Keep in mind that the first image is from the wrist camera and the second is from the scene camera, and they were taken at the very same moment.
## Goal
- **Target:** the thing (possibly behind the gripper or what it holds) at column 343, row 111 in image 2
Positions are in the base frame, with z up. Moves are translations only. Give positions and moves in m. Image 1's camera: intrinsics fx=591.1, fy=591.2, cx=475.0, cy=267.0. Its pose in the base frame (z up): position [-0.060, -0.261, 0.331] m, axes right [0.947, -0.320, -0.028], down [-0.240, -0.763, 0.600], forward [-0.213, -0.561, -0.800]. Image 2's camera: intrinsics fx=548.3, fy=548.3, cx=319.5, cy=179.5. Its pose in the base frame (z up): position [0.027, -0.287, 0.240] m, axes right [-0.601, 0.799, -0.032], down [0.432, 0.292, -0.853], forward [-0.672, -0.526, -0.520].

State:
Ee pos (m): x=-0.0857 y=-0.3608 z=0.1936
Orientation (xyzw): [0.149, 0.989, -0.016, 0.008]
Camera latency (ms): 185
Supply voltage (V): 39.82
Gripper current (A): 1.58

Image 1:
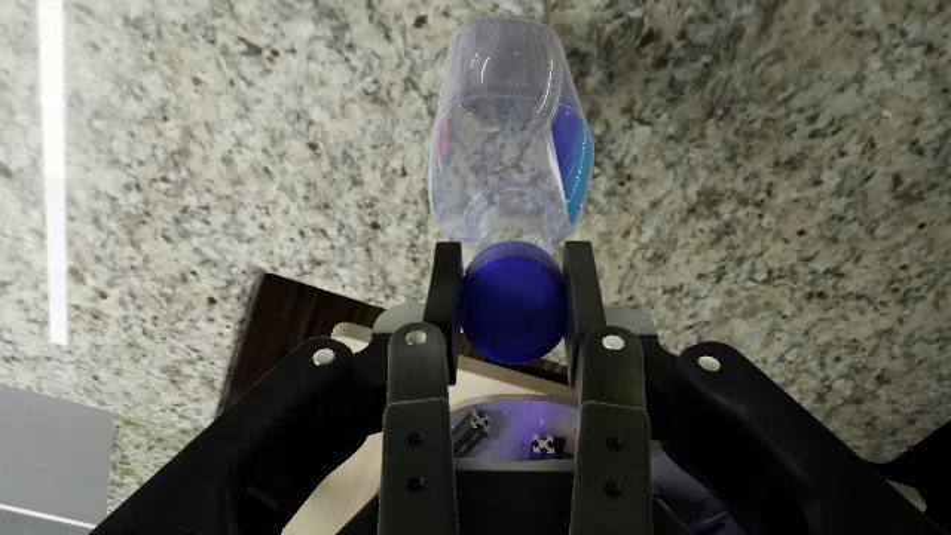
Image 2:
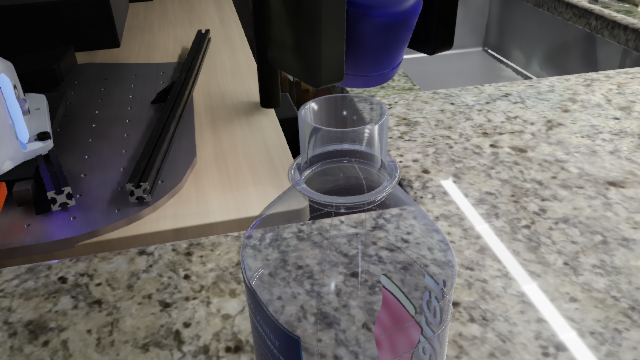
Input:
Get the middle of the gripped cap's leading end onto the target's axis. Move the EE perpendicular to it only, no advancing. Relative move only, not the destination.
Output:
x=0.0004 y=0.0000 z=0.0000
